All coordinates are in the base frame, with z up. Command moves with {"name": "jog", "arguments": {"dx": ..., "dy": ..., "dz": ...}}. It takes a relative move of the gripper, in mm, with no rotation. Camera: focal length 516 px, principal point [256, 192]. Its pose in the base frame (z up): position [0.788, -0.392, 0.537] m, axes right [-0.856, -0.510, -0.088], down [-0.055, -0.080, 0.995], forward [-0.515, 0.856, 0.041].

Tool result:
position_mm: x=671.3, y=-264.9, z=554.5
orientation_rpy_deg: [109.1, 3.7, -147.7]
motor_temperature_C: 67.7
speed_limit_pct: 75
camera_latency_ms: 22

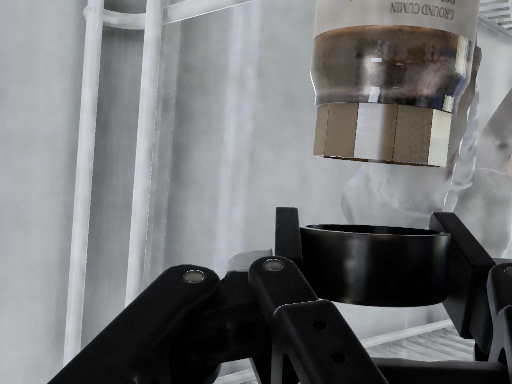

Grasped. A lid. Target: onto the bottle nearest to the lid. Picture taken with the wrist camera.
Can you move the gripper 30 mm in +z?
{"name": "jog", "arguments": {"dx": 0.0, "dy": 0.0, "dz": 30.0}}
